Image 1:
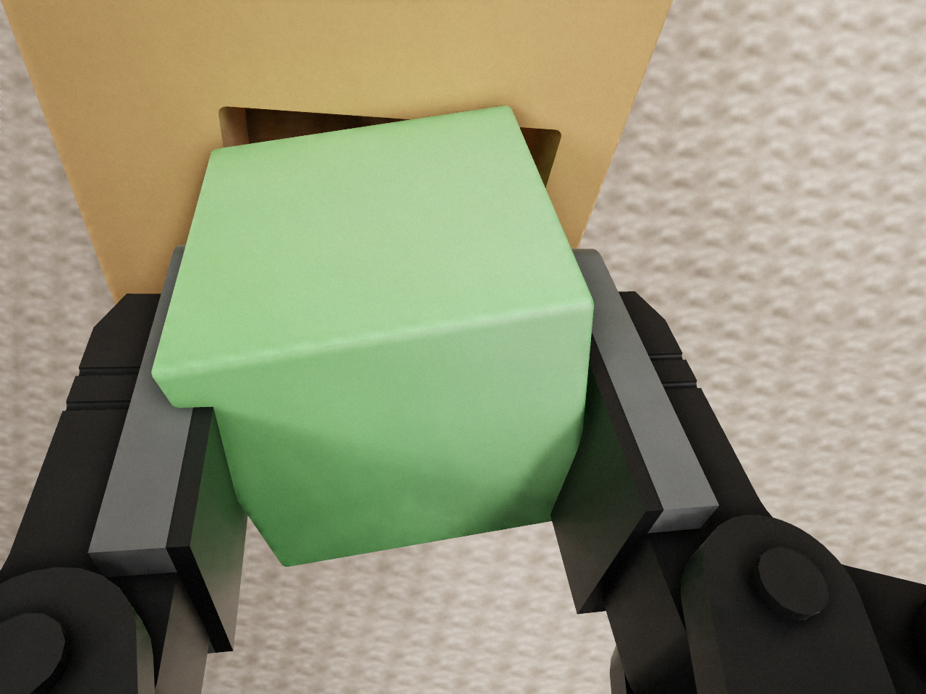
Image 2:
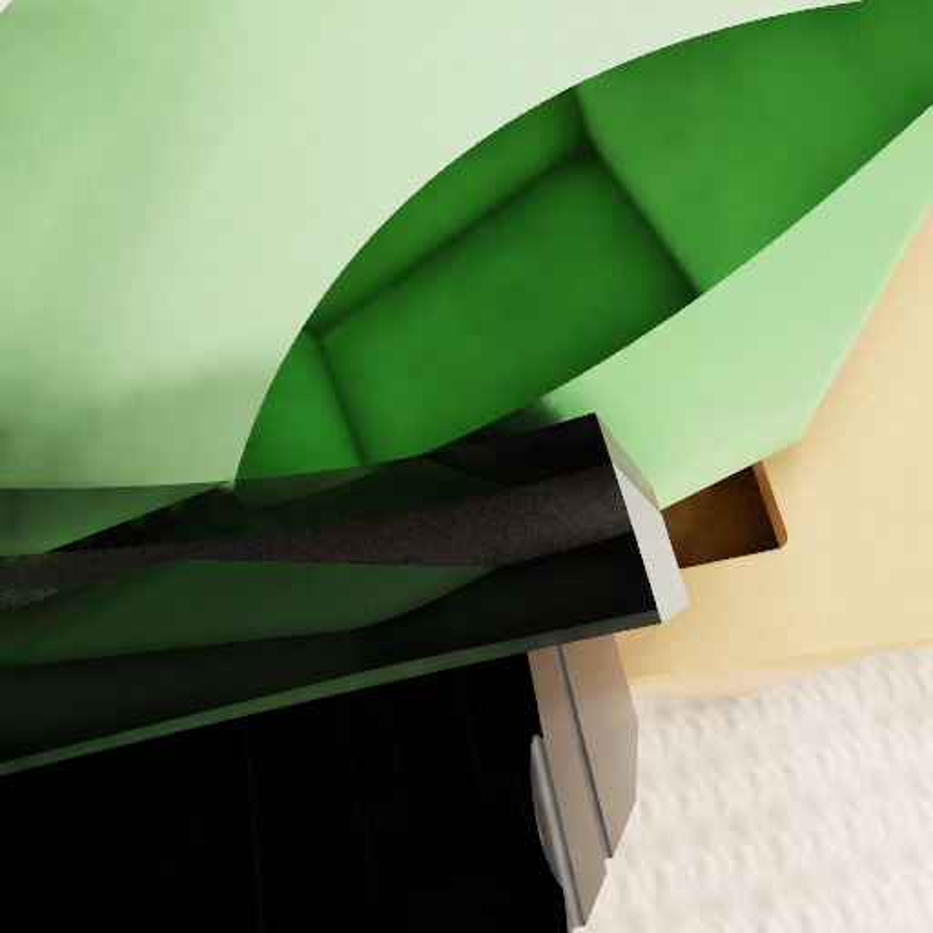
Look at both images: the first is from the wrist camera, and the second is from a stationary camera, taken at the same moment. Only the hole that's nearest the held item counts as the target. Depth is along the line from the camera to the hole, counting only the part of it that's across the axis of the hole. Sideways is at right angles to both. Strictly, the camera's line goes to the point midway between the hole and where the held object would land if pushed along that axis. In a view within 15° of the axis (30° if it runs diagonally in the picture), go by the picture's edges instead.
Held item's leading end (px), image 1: (387, 245)
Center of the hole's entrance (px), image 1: (388, 249)
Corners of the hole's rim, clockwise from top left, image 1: (217, 105), (563, 130), (498, 342), (252, 342)
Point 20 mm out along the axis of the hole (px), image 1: (398, 357)
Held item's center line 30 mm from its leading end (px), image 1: (403, 415)
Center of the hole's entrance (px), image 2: (497, 393)
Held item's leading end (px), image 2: (509, 377)
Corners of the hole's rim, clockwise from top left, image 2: (322, 302), (645, 129), (791, 546), (362, 635)
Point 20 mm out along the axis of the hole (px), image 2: (378, 310)
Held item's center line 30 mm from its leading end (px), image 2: (308, 163)
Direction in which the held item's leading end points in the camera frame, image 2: [0.40, 0.20, 0.89]
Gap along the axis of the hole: 1.7 mm
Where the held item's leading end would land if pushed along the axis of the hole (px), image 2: (516, 382)
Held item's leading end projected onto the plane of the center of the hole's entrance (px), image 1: (386, 237)
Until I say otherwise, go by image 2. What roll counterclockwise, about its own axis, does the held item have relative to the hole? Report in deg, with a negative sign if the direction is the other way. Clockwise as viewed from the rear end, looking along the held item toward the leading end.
13.4
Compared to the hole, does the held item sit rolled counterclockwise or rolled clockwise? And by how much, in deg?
Counterclockwise, 13.4 degrees
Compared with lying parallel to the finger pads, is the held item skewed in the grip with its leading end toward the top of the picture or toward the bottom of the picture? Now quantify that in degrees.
Down, 0.3 degrees
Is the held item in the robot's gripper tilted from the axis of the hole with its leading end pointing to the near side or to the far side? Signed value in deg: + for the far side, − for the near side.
2.3
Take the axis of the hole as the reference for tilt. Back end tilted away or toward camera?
toward
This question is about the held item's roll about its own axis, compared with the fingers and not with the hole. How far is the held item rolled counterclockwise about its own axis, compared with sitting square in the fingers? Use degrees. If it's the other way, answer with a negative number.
11.9
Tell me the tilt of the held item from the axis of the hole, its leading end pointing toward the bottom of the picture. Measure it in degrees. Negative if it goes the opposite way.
3.8
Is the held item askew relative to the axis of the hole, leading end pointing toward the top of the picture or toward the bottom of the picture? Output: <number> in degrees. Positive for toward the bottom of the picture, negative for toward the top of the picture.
3.8
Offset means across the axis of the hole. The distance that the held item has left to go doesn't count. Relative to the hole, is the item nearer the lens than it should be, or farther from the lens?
Nearer
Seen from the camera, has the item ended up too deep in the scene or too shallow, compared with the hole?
Too shallow
